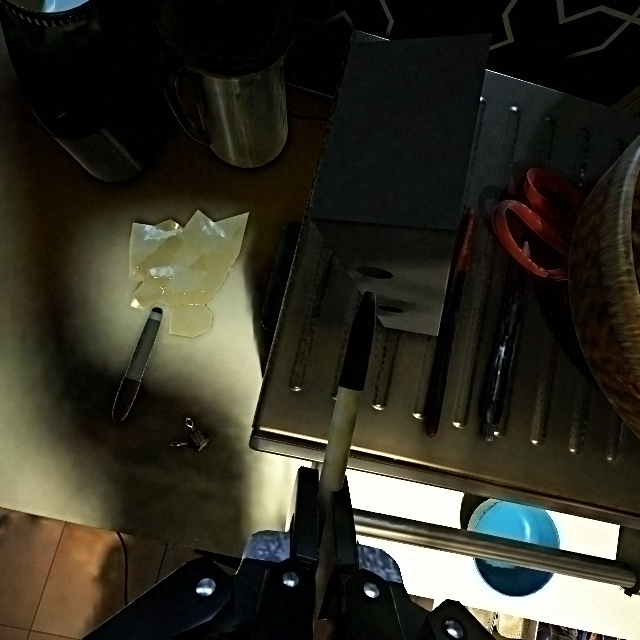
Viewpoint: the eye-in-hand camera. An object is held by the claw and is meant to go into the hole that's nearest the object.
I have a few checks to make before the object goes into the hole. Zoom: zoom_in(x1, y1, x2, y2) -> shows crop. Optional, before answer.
zoom_in(290, 260, 430, 400)
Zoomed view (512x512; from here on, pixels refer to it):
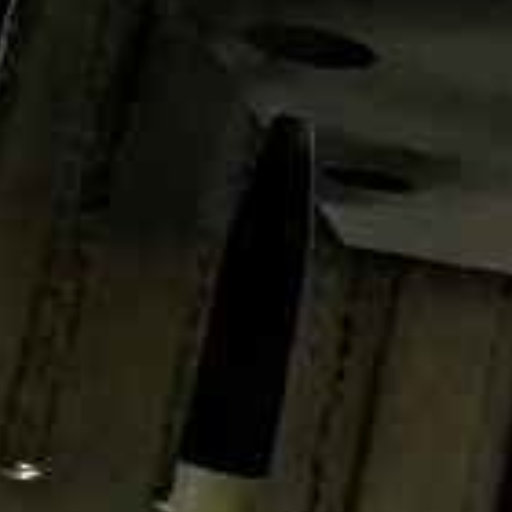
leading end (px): [293, 119]
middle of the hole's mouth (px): [307, 47]
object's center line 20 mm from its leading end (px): [251, 323]
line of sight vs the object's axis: 78.5°
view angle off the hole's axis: 73.9°
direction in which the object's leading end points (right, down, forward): [0.21, -0.97, 0.10]
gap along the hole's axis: 6.7 mm
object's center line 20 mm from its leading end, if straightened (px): [251, 323]
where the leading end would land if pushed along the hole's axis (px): [307, 52]
